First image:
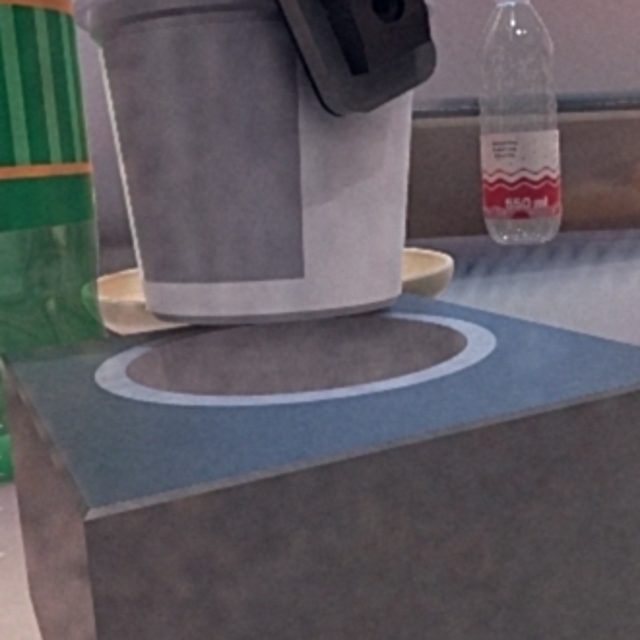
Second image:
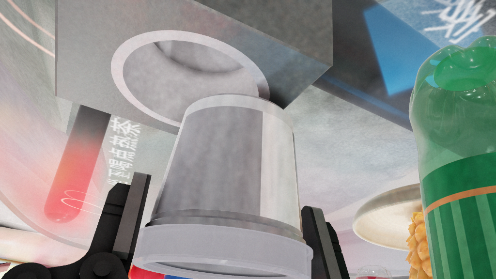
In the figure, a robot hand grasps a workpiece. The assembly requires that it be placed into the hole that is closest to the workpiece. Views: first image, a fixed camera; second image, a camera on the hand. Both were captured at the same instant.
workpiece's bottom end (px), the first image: (276, 306)
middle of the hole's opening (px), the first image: (300, 349)
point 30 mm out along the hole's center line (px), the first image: (286, 181)
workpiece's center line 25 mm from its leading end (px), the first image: (269, 185)
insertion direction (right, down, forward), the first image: [0.06, 0.99, 0.13]
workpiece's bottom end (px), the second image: (239, 122)
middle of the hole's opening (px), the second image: (191, 90)
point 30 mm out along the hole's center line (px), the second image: (177, 149)
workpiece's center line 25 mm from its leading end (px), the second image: (233, 170)
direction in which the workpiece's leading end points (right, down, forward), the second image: [0.09, -0.89, 0.45]
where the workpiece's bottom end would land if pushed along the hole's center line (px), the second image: (239, 116)
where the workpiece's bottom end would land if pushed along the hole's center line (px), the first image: (278, 323)
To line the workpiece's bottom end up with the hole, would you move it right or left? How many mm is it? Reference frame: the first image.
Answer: 3.7 mm right
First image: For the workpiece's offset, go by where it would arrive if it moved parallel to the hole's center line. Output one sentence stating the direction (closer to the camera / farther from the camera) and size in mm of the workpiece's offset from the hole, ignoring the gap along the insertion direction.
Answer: The workpiece is 27.1 mm farther from the camera.
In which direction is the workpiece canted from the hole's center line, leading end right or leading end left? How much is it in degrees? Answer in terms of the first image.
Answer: 1° left
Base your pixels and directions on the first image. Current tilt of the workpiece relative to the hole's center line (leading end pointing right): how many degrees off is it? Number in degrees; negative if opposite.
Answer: -1
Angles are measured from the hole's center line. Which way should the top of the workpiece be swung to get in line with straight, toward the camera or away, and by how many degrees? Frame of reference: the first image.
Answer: Toward the camera, 3°
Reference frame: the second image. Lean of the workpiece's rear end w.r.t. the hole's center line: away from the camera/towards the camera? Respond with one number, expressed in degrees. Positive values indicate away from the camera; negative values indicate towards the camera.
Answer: 3
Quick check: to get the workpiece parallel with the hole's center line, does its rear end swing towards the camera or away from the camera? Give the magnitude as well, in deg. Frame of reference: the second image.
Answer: 3° towards
